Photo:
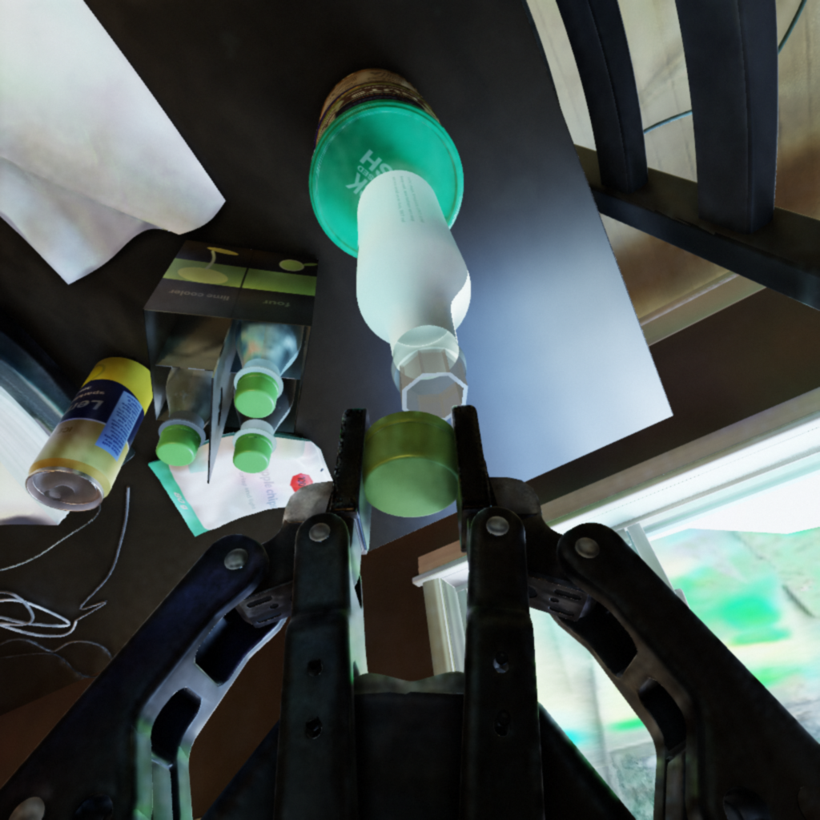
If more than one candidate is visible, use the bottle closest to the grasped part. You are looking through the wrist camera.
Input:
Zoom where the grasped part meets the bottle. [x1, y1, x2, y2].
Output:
[300, 330, 500, 530]
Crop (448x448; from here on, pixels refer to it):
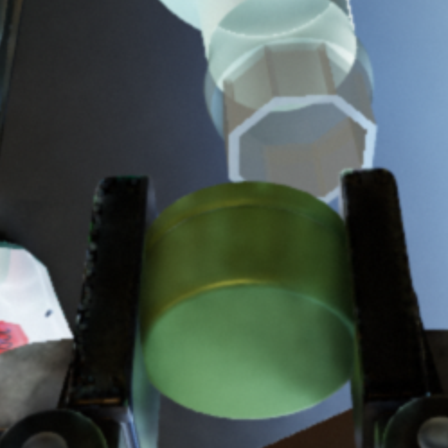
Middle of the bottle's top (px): (301, 153)
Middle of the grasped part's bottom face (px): (248, 257)
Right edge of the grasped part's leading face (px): (355, 247)
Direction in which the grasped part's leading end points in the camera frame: [-0.01, -0.68, 0.73]
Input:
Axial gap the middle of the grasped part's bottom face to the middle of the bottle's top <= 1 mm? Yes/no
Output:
No
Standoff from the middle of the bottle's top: 19.3 mm
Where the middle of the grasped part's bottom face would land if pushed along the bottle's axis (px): (235, 158)
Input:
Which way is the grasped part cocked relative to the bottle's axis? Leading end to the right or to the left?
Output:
Right
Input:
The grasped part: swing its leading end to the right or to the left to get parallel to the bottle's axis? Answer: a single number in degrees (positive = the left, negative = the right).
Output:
+5
